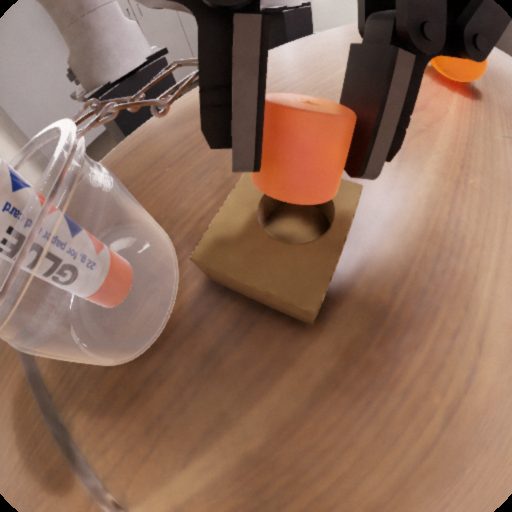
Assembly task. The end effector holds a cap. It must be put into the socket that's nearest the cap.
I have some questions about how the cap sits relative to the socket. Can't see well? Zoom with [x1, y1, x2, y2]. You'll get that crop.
[200, 80, 410, 290]
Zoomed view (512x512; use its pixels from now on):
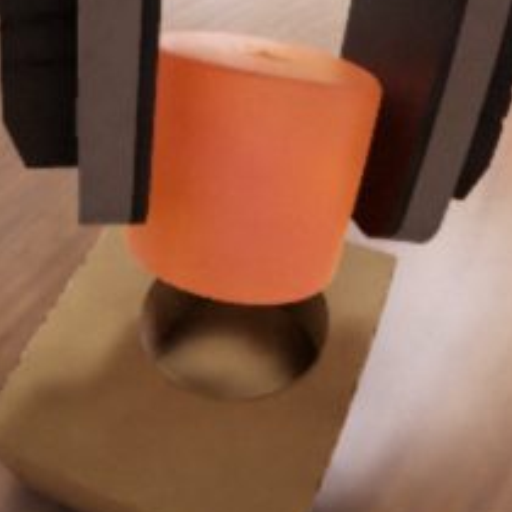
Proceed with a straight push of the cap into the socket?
No. Swing the cap's top 12° to the left and 18° nearer to the camera, pivoting on its lower end. Then push it straight in.
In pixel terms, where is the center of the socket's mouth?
[234, 313]
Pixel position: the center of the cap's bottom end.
[231, 243]
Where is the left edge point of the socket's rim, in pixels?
[139, 318]
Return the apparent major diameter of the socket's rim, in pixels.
189 px
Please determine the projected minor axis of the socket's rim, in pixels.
154 px
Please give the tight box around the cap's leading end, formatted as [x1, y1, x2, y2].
[124, 197, 335, 305]
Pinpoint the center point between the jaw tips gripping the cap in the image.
[254, 144]
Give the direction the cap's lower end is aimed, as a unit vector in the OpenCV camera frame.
[-0.06, 0.67, 0.74]
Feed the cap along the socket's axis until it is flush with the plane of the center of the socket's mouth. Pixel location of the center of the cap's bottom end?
[235, 312]
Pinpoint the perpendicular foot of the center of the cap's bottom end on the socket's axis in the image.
[230, 245]
